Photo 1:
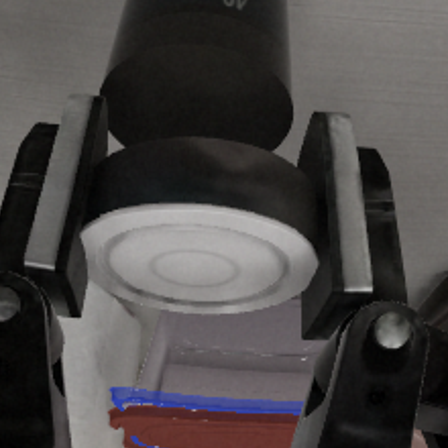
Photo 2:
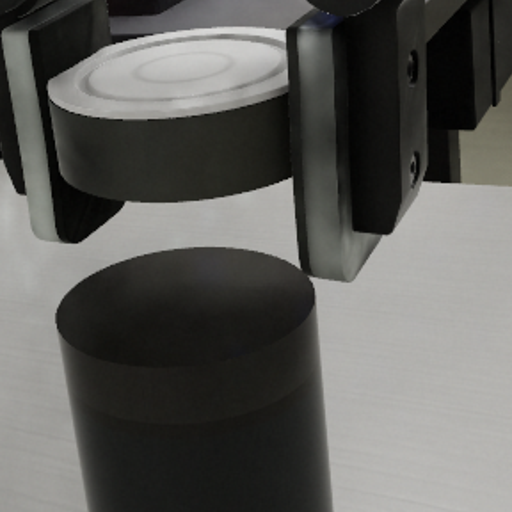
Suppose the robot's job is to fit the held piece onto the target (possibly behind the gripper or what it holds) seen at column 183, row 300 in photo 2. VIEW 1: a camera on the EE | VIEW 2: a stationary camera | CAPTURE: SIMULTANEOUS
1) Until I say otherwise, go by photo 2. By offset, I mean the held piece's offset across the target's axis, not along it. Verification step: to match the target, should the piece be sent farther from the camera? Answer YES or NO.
NO

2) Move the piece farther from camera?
No

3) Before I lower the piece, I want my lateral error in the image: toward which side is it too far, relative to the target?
The right.

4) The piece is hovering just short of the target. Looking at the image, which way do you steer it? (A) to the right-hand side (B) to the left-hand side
B

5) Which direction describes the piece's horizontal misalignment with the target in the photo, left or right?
Right
